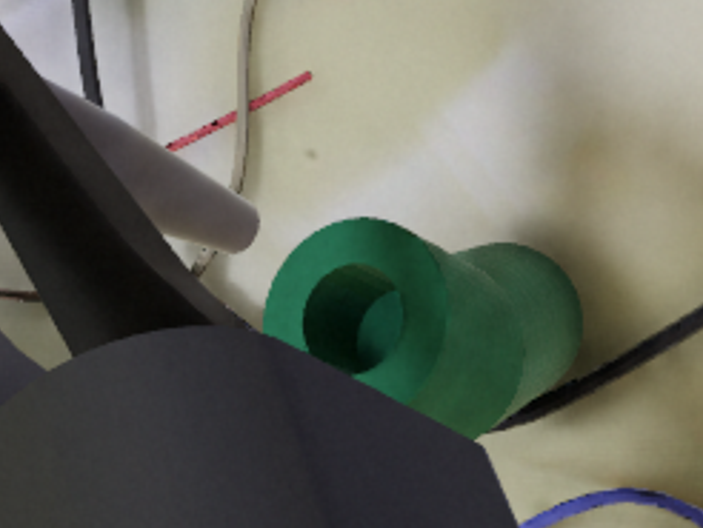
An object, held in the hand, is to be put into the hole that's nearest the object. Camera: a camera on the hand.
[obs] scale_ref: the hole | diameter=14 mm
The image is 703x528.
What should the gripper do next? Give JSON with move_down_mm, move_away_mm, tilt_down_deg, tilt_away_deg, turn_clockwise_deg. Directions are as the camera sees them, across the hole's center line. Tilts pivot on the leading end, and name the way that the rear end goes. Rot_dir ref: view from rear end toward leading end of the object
{"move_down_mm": 4.3, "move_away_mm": 2.4, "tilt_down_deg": 0, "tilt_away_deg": -5, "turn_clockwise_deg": 0}

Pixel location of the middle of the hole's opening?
(351,318)

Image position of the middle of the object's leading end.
(238,227)

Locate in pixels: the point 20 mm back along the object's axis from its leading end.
(122,175)

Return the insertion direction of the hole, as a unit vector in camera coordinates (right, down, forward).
[0.50, 0.35, 0.79]

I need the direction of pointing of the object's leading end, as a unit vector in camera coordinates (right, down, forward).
[0.56, 0.37, 0.74]

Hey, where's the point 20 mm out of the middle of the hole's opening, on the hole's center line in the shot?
(273,286)

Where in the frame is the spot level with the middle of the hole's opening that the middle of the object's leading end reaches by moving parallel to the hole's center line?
(380,293)

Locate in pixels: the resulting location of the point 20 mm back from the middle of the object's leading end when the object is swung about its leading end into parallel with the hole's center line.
(134,179)
